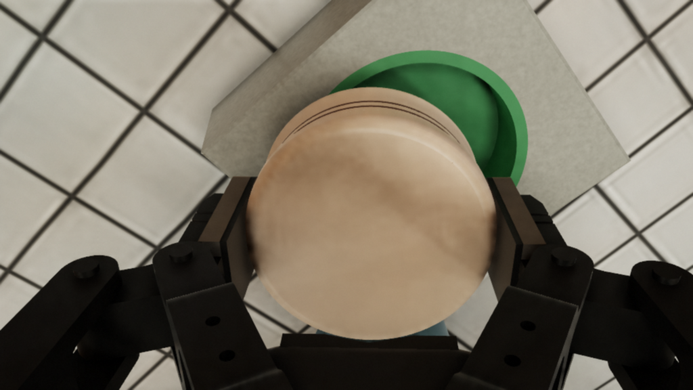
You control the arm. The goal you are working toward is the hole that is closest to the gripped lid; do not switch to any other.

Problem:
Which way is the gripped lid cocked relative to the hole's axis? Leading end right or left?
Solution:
Right
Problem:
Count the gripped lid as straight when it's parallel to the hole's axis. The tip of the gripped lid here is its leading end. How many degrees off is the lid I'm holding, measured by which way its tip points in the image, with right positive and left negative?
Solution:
5°
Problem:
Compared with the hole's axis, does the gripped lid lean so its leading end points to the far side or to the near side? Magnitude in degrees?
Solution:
Far side, 9°
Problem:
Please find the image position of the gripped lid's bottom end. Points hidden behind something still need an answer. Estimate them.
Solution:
(370, 192)
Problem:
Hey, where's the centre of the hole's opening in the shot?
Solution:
(415, 163)
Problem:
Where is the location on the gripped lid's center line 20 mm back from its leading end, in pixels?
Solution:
(370, 223)
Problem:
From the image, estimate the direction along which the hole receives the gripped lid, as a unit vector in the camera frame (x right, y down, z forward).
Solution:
[-0.10, -0.52, 0.85]
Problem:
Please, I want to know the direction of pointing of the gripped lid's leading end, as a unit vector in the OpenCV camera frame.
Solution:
[0.04, -0.41, 0.91]
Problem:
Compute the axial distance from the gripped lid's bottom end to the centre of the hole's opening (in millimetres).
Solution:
13.1 mm
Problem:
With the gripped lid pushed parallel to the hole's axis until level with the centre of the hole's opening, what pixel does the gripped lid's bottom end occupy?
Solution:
(364, 171)
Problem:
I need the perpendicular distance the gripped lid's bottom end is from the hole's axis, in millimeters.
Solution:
16.4 mm
